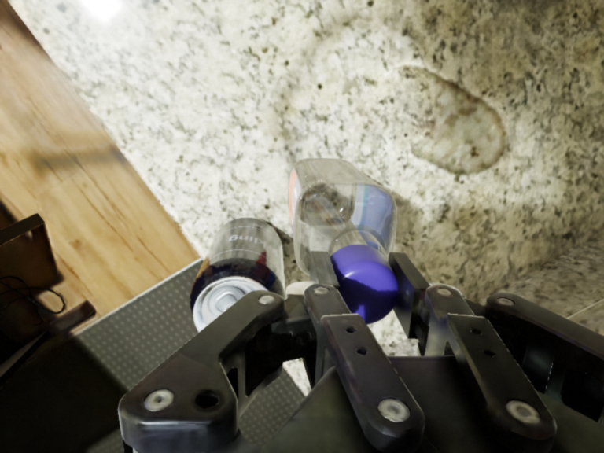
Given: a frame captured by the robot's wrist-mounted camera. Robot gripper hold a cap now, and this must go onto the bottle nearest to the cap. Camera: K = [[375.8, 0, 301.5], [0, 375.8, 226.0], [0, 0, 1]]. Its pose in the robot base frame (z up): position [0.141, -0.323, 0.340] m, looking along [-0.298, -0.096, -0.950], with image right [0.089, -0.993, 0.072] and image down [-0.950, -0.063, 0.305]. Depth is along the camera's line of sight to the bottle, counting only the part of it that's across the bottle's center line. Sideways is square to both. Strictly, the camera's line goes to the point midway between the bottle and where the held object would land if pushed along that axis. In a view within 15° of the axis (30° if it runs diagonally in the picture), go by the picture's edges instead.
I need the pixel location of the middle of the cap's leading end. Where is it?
x=355, y=274
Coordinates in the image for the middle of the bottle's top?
x=363, y=264
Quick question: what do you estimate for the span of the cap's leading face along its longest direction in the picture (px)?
68
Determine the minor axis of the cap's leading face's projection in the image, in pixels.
59
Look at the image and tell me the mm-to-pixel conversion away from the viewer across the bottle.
1.8
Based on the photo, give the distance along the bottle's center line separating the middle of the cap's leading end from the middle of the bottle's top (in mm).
12
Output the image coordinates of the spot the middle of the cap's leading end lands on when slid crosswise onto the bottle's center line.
x=369, y=274
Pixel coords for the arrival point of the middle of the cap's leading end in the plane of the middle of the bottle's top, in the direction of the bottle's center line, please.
x=350, y=264
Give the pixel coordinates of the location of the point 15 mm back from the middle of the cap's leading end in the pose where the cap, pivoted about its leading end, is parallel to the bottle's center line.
x=362, y=290
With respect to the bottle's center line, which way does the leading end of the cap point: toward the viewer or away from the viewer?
Toward
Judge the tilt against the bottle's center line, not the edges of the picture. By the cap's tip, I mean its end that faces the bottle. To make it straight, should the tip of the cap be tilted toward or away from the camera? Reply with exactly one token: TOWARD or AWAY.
AWAY
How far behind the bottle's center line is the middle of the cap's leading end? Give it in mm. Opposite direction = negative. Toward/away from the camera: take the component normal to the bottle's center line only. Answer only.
-3
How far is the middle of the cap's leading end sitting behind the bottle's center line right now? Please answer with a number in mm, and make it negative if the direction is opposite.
-3
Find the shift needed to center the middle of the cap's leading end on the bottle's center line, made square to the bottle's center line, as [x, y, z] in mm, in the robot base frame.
[0.4, -6.4, 0.0]
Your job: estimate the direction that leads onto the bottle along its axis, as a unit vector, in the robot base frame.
[0.00, 0.00, -1.00]
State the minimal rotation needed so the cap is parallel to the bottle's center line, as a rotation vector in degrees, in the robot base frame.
[0, 4, 0]
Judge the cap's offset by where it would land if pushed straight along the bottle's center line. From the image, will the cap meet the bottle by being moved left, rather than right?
No
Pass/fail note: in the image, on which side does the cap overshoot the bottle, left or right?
Left
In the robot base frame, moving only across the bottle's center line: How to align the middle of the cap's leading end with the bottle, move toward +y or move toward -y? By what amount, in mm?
6 mm -y
